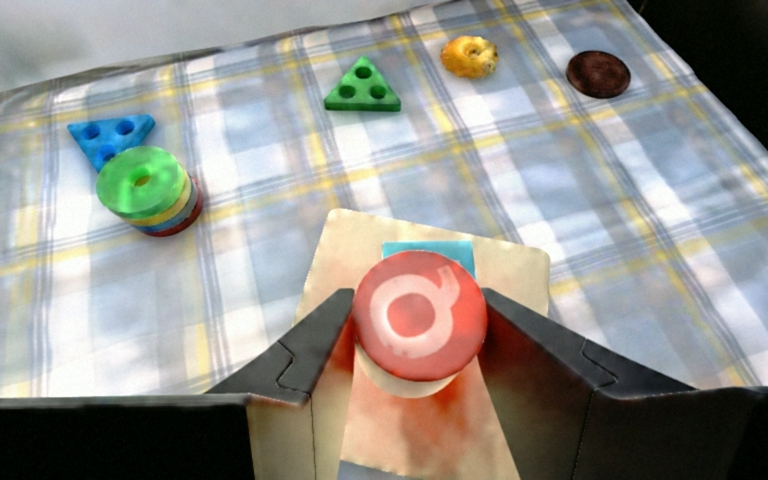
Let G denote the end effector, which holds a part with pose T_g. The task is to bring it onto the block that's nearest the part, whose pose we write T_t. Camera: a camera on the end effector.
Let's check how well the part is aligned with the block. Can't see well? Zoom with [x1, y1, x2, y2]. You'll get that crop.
[200, 120, 560, 480]
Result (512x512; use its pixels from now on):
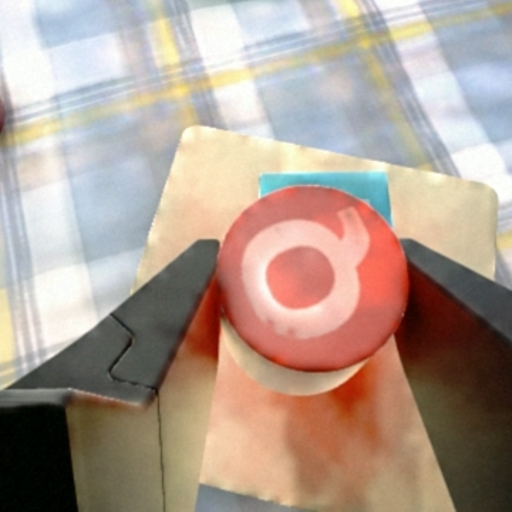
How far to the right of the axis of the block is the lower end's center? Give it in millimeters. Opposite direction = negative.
-1.1
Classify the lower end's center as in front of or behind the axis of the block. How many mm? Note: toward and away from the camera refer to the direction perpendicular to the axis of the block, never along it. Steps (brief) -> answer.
Lower end at (297,314), block at (327,231)
Gap along the axis ≈ 2.8 mm
Pushed straight on, it lands at (296,318)
Its miss has a component of 92.2 px toward the viewer
Scale that way ≈ 4.61 px/mm
Offset = 92.2 / 4.61 = 20.0 mm
=> 20.0 mm in front
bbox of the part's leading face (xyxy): [220, 241, 374, 395]
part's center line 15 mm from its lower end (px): (305,294)
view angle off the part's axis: 15°
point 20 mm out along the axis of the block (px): (339,192)
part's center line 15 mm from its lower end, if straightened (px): (303,294)
